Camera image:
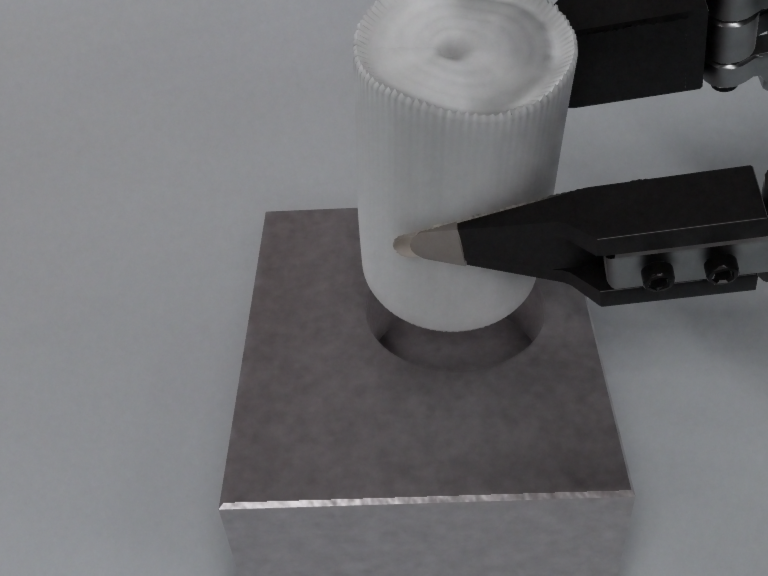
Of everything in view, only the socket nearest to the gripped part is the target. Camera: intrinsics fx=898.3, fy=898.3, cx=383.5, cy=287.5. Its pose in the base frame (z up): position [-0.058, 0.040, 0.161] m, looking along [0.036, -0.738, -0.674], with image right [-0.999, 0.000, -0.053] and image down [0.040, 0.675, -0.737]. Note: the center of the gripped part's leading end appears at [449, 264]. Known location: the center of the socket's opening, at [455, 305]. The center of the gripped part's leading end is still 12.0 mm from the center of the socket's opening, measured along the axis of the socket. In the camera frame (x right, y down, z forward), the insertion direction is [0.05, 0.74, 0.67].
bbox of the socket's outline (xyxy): [365, 248, 545, 370]
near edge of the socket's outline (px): [455, 372]
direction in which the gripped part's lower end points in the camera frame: [0.02, 0.57, 0.82]
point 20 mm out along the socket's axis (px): [454, 238]
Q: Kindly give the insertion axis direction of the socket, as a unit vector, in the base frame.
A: [0.00, 0.00, -1.00]
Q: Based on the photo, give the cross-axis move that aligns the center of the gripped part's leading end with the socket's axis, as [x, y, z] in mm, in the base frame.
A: [-1.2, 0.6, 0.0]
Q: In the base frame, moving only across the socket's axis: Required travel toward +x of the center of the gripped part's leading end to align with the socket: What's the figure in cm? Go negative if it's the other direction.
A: -0.12
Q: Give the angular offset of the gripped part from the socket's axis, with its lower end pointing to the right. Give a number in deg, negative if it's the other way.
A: -3
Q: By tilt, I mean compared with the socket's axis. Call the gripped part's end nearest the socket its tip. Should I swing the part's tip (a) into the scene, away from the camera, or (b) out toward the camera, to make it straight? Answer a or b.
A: b
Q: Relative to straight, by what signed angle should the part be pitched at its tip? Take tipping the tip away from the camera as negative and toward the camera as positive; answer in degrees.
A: +13°
